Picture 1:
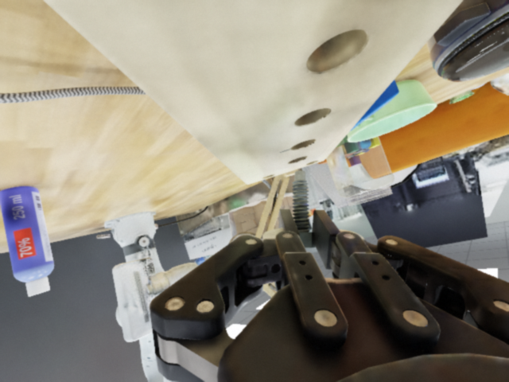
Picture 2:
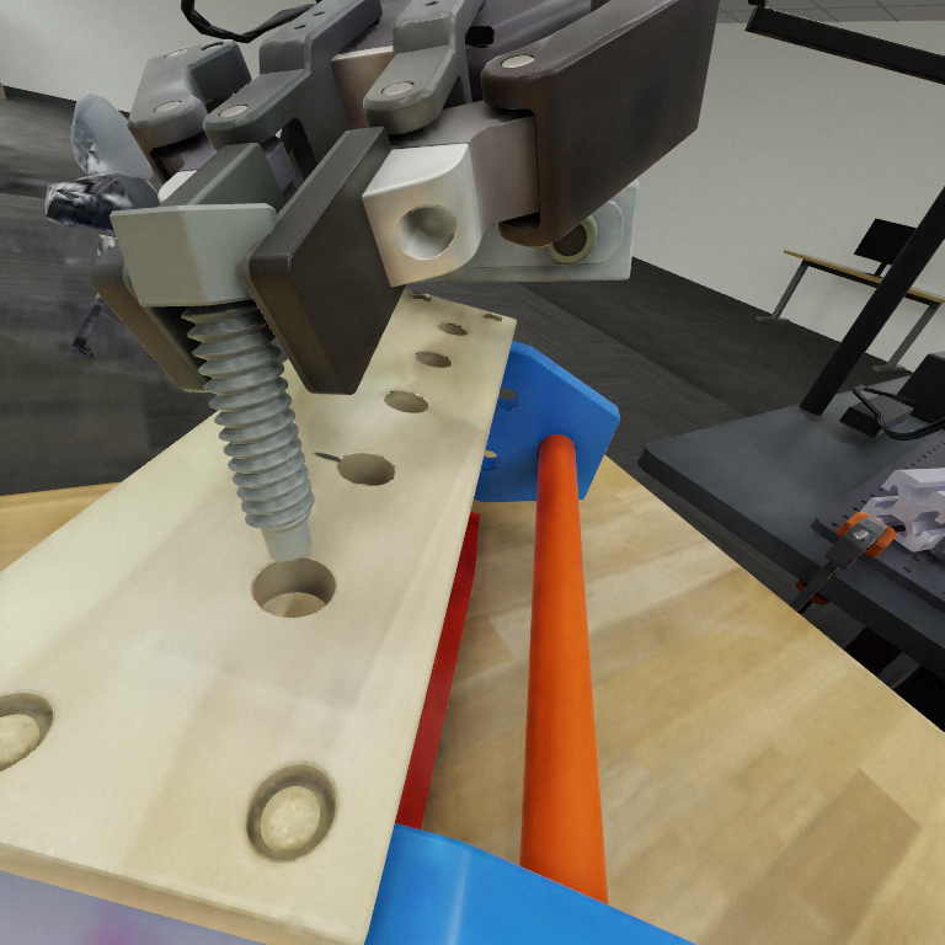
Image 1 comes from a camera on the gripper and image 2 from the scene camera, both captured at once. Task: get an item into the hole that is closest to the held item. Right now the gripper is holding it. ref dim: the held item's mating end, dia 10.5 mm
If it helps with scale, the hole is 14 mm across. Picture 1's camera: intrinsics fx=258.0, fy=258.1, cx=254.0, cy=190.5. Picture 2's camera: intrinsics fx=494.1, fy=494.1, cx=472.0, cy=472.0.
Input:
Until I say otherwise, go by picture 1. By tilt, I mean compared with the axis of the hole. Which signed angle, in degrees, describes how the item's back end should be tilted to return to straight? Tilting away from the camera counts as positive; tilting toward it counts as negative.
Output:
+7°
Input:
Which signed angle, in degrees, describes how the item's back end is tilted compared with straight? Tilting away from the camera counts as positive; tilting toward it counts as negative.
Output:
-7°
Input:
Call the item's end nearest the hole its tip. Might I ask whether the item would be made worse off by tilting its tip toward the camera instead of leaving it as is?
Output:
No
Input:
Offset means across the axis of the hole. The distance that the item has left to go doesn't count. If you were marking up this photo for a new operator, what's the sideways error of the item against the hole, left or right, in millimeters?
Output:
Left, 0.9 mm
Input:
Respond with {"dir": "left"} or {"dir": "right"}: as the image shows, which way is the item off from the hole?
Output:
{"dir": "left"}
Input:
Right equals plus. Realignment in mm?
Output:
0.9 mm
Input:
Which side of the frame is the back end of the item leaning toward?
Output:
Left
